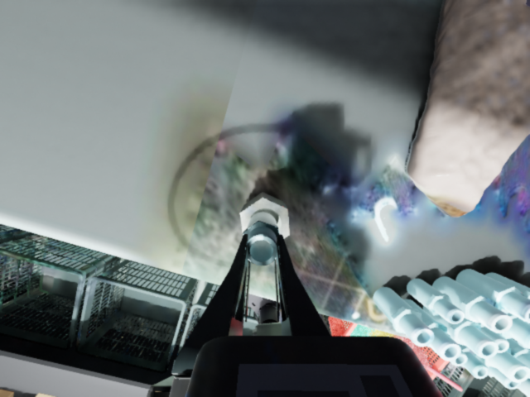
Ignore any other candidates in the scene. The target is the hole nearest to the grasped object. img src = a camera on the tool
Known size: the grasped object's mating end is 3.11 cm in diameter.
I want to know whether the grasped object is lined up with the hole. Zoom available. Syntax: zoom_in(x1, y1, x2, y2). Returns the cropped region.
zoom_in(210, 180, 310, 280)
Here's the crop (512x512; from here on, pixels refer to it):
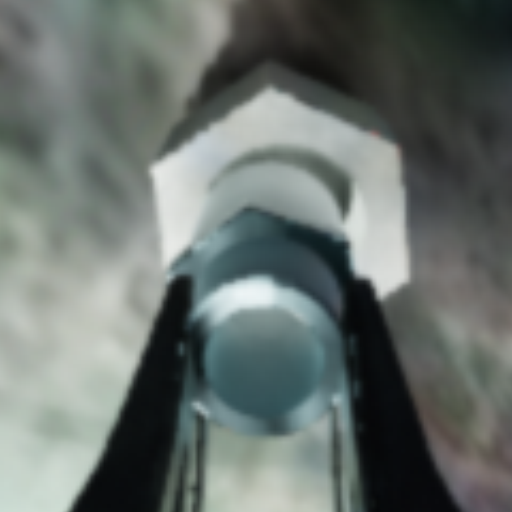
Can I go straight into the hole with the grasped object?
No. Shift the grasped object 2.8 mm to the right. Then push it straight in.
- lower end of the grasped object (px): (269, 232)
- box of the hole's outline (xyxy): [199, 144, 365, 302]
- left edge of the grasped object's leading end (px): (197, 234)
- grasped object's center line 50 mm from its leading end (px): (265, 330)
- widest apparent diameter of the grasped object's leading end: 145 px
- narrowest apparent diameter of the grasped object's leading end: 137 px
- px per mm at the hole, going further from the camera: 4.4
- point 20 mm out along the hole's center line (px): (284, 256)
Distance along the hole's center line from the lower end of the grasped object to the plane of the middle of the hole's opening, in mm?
Can't tell exactly at this size: probably 0 to 6 mm. A closer look would settle it.
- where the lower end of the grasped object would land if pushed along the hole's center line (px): (269, 231)
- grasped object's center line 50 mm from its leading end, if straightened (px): (271, 333)
